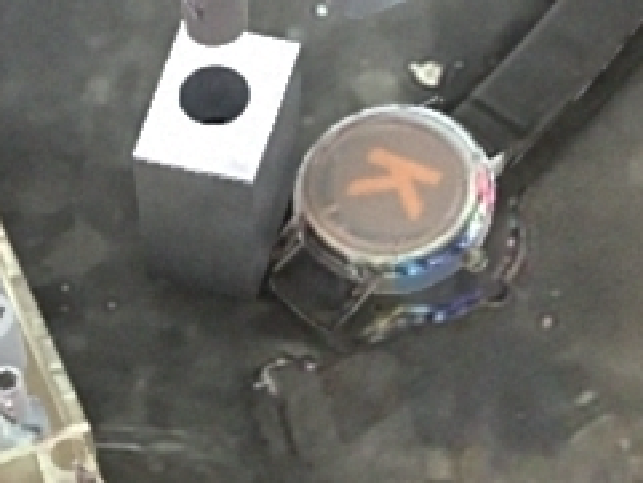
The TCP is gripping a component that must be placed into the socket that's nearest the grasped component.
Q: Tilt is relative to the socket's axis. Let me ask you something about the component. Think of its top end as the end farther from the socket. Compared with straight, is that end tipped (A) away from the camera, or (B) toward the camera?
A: A
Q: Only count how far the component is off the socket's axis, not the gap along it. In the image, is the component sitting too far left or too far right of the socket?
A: Right
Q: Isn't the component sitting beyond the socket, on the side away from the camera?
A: No
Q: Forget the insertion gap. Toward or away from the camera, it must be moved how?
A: Away from the camera
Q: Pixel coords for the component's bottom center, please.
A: (217, 27)
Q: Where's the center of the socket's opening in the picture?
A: (214, 95)
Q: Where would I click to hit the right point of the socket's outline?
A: (251, 93)
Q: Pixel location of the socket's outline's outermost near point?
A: (215, 126)
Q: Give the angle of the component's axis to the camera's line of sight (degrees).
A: 56.0
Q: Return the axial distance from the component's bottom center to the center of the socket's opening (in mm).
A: 18.2
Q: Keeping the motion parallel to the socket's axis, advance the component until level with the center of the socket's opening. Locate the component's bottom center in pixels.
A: (219, 106)
